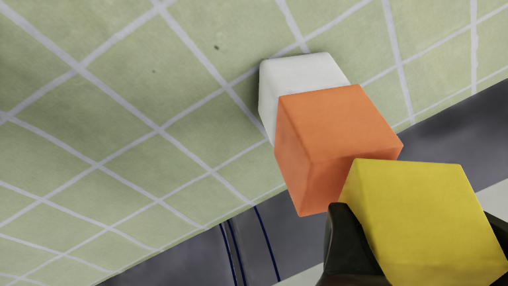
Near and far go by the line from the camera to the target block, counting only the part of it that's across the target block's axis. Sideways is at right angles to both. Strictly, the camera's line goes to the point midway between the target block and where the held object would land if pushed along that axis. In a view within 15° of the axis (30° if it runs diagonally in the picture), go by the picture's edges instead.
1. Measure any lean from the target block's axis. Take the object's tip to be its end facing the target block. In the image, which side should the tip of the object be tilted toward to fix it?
Left
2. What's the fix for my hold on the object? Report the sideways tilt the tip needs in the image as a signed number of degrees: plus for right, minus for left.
-13°
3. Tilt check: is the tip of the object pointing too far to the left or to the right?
right
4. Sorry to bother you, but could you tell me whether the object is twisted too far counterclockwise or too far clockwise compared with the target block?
Clockwise
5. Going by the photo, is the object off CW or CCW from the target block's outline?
It's off 2° CW.
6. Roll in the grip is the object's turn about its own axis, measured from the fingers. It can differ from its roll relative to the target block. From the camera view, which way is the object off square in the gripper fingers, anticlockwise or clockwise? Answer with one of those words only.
clockwise
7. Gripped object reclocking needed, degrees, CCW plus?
+3°
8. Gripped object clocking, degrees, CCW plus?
-3°
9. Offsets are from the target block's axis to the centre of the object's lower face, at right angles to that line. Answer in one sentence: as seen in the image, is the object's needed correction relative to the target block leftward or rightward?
Its needed correction is leftward.
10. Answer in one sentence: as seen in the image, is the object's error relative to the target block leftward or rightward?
Its error is rightward.
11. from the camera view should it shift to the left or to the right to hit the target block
to the left
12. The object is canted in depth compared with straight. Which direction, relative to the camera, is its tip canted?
Away from the camera
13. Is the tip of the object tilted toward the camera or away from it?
away
